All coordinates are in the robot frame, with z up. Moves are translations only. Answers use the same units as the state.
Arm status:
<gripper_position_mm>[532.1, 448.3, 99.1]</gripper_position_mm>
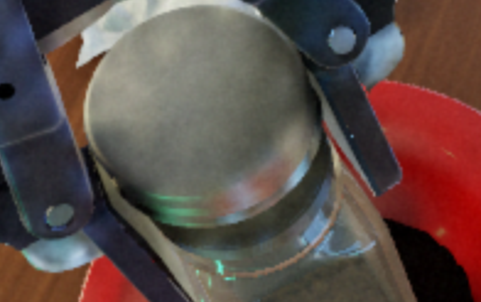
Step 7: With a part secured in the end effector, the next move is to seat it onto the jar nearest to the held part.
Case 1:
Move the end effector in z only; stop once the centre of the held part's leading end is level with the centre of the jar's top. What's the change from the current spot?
[0.0, 0.0, -8.6]
